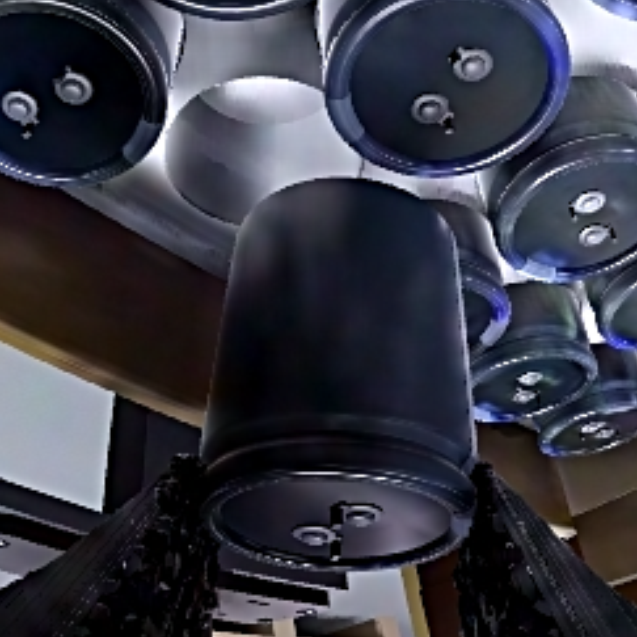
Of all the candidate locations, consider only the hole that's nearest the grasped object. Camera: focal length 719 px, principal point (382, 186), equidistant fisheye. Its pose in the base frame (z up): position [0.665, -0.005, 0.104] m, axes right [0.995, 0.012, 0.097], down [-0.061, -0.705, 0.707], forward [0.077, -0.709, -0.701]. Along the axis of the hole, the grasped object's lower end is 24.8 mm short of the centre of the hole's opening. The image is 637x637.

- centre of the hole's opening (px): (263, 159)
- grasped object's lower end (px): (345, 255)
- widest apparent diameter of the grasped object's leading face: 221 px
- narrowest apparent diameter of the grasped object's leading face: 150 px
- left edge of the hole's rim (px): (164, 162)
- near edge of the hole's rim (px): (258, 78)
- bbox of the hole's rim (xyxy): [164, 79, 362, 226]
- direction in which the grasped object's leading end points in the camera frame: [-0.01, -0.67, 0.75]
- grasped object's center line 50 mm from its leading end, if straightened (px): (371, 537)
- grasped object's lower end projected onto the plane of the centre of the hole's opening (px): (338, 157)

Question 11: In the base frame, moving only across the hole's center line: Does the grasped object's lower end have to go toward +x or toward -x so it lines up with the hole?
-x

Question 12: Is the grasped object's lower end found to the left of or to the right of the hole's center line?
right

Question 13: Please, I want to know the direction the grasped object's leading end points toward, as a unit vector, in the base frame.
[0.09, -0.06, -0.99]

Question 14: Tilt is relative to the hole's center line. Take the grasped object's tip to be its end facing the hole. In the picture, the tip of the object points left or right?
right

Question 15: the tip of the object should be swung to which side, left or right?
left

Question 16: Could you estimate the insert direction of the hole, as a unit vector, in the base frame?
[0.00, 0.00, -1.00]

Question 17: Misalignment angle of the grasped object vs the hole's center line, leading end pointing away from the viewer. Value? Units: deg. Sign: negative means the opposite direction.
+3

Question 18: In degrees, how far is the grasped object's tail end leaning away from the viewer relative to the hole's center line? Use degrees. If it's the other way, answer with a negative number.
-3
